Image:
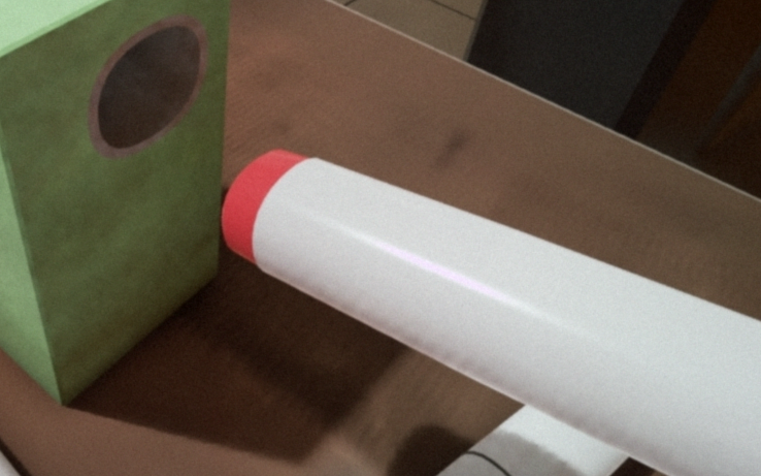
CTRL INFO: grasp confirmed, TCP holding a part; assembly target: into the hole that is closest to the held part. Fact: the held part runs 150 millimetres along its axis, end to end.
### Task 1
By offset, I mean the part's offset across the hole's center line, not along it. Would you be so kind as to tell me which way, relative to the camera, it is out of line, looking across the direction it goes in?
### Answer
Away from the camera

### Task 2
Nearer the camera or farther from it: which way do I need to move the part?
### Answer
Nearer the camera.

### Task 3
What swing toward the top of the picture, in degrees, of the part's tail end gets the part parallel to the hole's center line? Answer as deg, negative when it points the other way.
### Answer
-9

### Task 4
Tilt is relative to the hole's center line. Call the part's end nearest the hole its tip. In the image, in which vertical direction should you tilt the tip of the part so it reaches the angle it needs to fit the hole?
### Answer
Up

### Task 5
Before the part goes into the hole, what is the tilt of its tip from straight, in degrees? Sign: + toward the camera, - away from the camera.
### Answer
-7°

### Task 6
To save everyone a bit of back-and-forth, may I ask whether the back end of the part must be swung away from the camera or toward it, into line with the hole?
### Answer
Away

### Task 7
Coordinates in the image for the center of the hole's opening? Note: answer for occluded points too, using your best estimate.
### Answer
(151, 88)

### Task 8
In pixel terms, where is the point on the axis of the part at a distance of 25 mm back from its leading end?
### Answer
(437, 277)

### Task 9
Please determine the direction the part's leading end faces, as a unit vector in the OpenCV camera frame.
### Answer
[-0.77, -0.34, 0.54]

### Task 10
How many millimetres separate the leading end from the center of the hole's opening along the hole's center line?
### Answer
21.2 mm

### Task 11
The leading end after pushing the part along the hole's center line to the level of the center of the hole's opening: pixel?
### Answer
(137, 120)
